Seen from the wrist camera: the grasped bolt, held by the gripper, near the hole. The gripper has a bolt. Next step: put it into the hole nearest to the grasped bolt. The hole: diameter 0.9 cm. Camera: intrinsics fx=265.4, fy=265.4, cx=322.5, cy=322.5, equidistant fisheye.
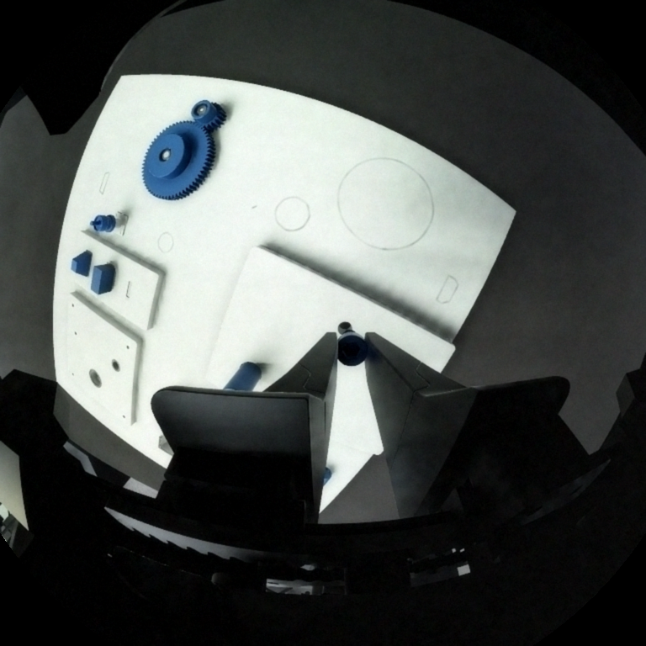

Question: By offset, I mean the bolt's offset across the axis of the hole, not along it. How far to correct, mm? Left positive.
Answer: 2.1 mm
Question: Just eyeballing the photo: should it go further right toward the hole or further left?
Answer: It should go further left.
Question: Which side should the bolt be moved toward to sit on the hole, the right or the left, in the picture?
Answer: left
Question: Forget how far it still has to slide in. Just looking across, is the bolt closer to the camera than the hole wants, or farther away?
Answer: closer
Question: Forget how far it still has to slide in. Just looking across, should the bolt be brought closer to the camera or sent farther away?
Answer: farther away
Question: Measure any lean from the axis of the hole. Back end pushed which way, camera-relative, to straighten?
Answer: Away from the camera.
